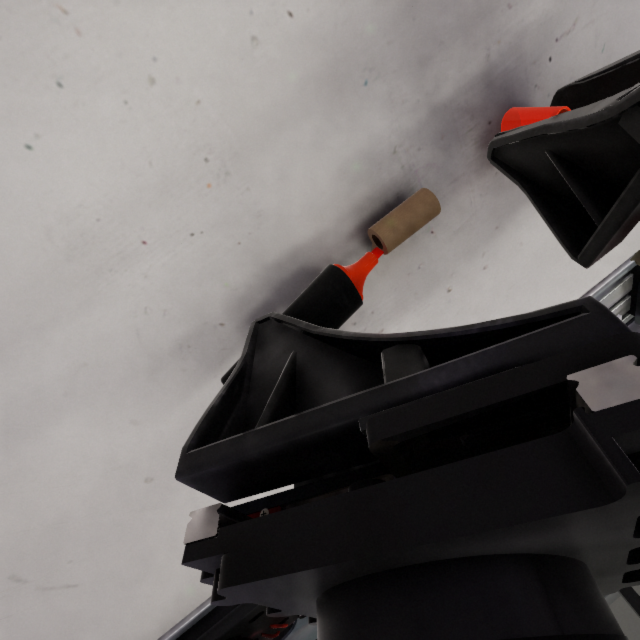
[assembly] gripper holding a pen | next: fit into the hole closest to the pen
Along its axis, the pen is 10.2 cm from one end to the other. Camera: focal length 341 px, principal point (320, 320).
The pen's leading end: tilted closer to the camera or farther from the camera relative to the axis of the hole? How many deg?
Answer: Farther, 11°
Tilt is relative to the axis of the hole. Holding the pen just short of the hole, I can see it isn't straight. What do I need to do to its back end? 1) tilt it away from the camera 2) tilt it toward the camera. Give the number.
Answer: 1
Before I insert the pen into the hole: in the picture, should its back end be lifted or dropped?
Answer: Lifted
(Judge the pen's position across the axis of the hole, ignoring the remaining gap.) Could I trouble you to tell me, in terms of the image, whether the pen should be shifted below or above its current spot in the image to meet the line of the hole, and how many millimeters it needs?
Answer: Above, 4.0 mm
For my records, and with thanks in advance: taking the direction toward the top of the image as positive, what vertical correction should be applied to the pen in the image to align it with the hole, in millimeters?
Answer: +4.0 mm
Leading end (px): (381, 249)
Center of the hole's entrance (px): (377, 242)
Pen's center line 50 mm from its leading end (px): (315, 316)
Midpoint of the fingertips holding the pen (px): (300, 334)
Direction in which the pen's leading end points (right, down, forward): [0.67, -0.70, 0.23]
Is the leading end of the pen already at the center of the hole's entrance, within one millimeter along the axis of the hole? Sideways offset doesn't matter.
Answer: Yes
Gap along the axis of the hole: 0.7 mm
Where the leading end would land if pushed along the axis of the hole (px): (382, 248)
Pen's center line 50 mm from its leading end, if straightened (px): (304, 308)
